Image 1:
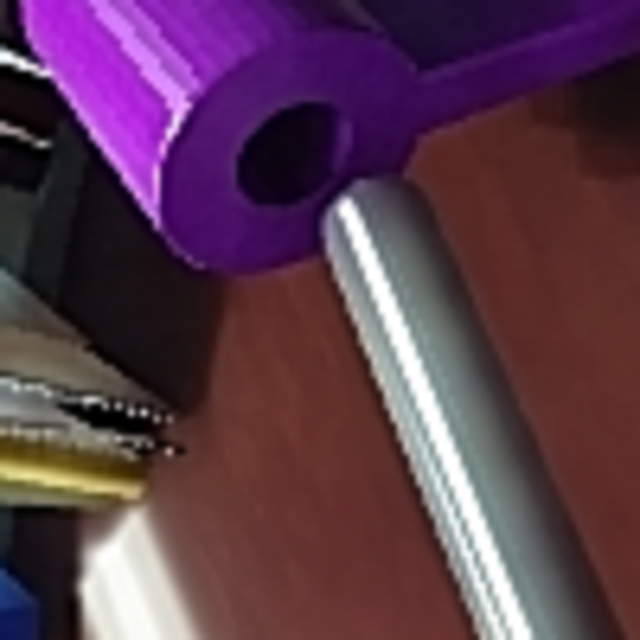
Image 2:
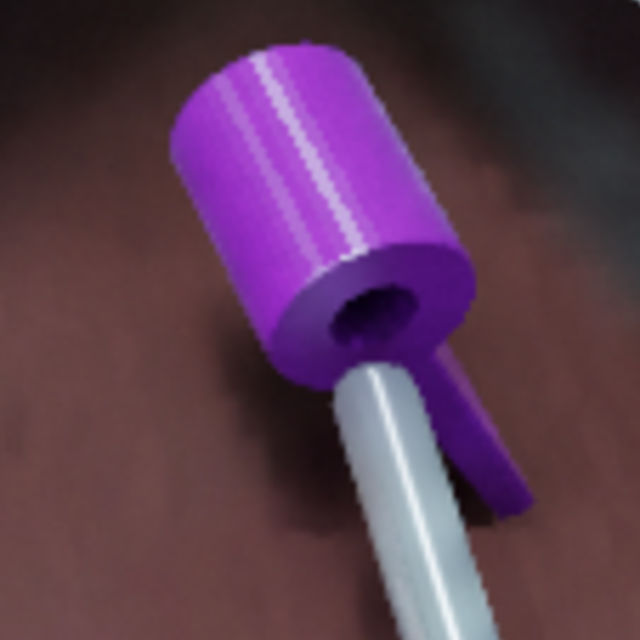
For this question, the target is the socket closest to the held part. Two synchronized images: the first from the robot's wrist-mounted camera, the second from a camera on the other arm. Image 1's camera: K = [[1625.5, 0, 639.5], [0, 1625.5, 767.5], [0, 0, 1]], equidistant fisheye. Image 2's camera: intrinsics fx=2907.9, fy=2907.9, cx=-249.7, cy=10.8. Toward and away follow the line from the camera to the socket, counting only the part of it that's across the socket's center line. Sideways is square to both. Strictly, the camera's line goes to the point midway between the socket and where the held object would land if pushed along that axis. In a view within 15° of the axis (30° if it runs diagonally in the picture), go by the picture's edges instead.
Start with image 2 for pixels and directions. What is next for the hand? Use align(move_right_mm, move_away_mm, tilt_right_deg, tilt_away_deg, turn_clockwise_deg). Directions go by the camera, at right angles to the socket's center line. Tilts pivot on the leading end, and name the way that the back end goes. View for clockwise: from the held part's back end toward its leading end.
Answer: align(3.9, -5.2, 7, 11, 0)
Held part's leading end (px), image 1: (369, 200)
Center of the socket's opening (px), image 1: (294, 155)
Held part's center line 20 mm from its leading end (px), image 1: (442, 373)
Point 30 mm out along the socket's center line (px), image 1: (472, 371)
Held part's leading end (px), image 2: (370, 381)
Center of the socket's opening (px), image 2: (373, 317)
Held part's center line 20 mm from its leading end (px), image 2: (408, 506)
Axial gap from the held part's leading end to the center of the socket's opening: 4.4 mm
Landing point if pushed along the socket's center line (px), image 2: (355, 354)
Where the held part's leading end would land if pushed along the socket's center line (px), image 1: (345, 173)
